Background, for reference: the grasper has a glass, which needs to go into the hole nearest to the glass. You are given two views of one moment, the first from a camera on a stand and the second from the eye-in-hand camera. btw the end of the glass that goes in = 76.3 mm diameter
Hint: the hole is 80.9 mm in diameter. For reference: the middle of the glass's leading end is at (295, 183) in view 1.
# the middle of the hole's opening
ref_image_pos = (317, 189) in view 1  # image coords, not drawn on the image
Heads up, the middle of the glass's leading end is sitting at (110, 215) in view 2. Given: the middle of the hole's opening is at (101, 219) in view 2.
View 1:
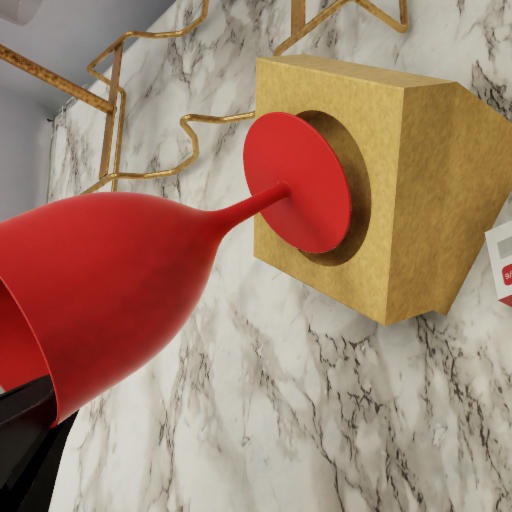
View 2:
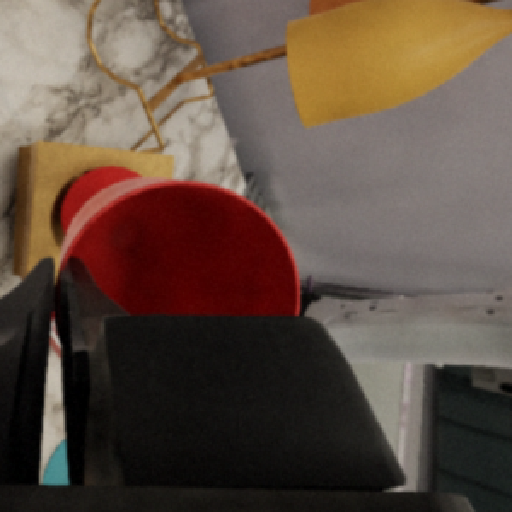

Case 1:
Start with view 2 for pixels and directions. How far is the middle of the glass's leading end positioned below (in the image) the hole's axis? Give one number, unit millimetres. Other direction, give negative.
-5
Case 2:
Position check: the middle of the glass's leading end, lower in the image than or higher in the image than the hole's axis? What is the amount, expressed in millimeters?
5 mm higher
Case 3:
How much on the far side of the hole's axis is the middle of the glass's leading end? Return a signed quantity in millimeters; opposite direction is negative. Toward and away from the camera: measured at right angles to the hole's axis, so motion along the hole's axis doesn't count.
+3
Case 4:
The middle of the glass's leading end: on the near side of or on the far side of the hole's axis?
Far side
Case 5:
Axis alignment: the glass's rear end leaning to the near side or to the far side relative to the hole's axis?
Near side
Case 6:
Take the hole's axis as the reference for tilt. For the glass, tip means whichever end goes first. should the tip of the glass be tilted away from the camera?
no
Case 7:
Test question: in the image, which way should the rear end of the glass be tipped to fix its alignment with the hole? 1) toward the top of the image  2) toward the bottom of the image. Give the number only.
1
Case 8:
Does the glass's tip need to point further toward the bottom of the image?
Yes
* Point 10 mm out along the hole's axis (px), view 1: (302, 192)
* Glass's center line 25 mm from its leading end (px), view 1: (259, 202)
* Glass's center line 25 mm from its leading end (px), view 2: (115, 222)
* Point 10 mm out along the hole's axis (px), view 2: (105, 220)
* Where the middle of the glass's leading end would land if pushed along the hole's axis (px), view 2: (106, 214)
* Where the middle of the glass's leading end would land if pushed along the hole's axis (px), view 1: (312, 180)
